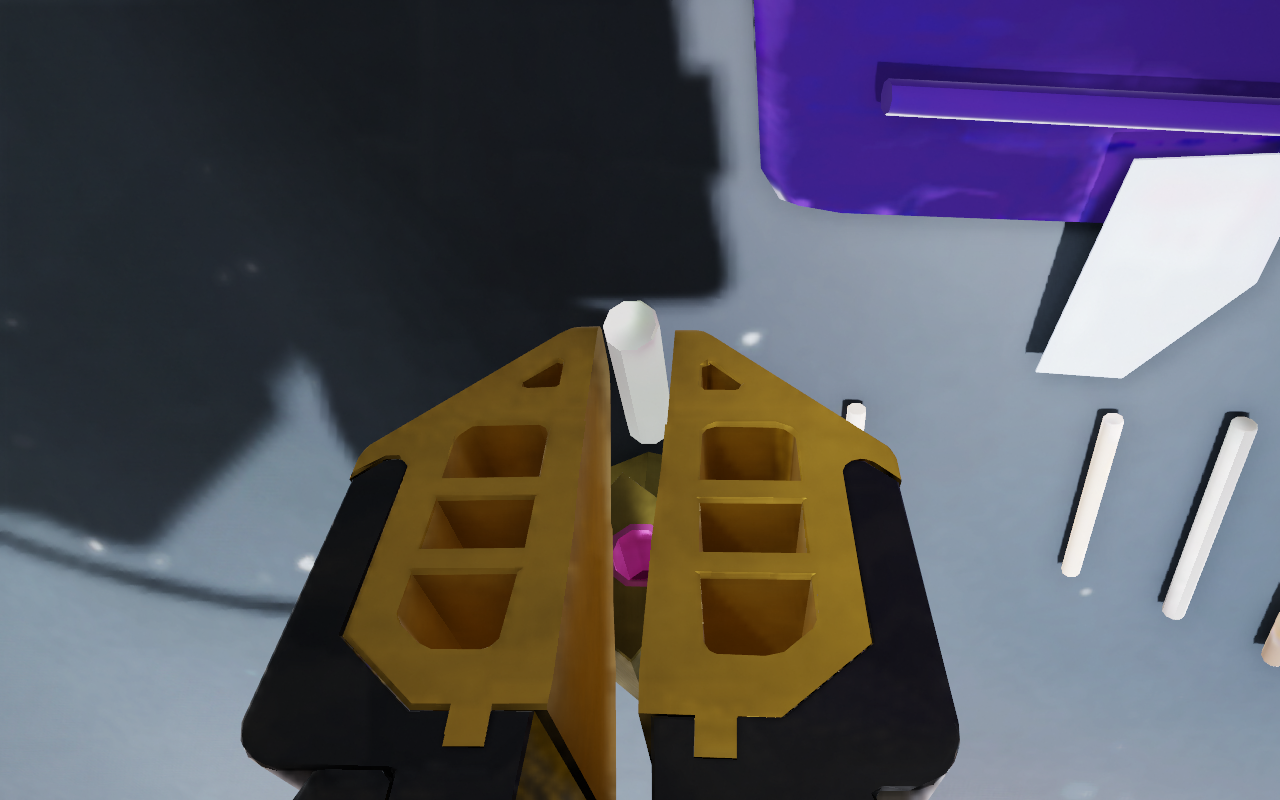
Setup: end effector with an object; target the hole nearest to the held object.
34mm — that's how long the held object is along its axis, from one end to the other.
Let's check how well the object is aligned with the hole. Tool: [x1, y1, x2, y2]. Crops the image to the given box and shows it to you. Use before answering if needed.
[470, 290, 860, 680]
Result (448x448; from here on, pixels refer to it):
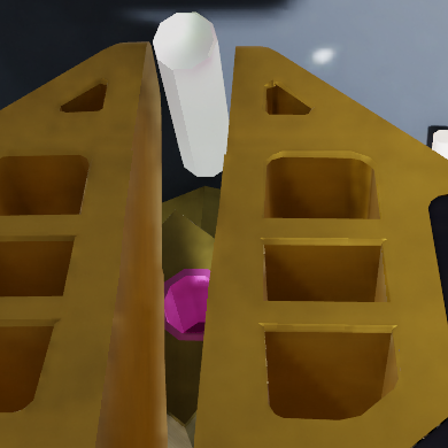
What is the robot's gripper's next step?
Tilt the object's back end 7 deg away from the camera, pivoting on its leading end. Shift the object 6.2 mm left and 9.6 mm towards the camera. Then guide it straight in.
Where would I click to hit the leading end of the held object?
(206, 153)
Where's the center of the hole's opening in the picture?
(193, 304)
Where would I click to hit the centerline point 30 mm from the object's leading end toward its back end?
(187, 55)
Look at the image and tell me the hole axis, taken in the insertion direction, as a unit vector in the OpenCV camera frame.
[0.09, 0.47, 0.88]
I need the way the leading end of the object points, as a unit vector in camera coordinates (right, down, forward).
[0.08, 0.37, 0.93]
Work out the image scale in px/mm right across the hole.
6.9
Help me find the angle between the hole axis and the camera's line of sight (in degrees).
21 deg
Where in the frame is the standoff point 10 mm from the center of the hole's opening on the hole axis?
(187, 278)
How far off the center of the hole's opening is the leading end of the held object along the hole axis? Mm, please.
27.1 mm
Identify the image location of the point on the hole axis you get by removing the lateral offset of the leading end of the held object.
(173, 229)
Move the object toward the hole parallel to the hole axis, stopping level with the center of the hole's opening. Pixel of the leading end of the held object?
(221, 235)
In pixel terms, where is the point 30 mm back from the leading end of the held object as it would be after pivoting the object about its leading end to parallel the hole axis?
(183, 27)
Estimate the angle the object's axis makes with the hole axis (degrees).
7 deg
